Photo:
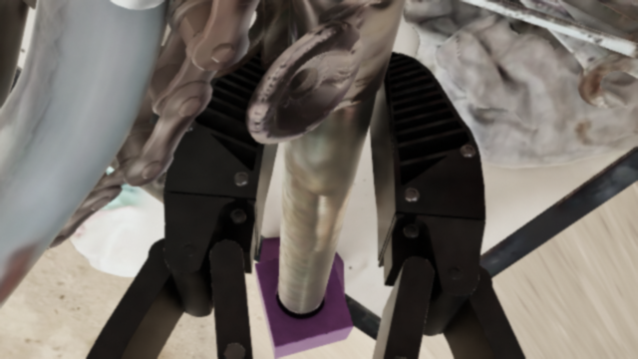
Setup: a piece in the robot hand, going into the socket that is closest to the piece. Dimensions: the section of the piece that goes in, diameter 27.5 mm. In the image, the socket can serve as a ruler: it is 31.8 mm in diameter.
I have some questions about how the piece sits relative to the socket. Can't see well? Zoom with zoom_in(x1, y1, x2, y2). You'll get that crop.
zoom_in(250, 220, 380, 350)
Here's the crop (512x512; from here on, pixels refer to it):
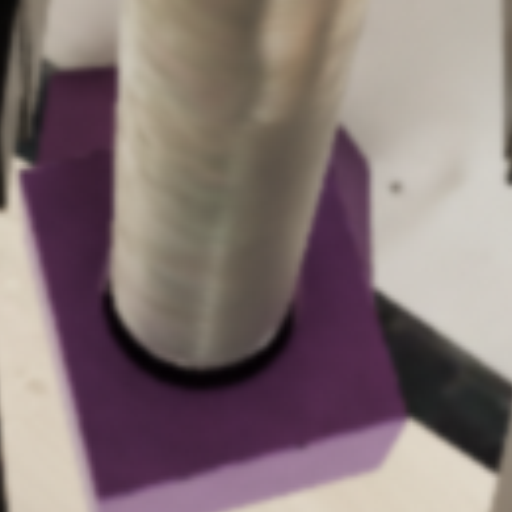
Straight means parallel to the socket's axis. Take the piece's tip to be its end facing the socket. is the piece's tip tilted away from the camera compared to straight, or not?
no
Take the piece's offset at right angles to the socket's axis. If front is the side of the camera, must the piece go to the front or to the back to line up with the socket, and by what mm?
To the back, 1.9 mm.
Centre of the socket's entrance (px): (202, 288)
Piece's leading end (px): (202, 279)
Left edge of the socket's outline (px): (102, 271)
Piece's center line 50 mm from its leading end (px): (220, 160)
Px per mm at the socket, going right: 6.4
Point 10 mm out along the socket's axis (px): (205, 270)
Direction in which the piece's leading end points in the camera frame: [-0.07, 0.49, 0.87]
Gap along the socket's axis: 11.1 mm
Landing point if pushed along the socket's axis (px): (199, 299)
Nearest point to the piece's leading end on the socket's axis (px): (205, 268)
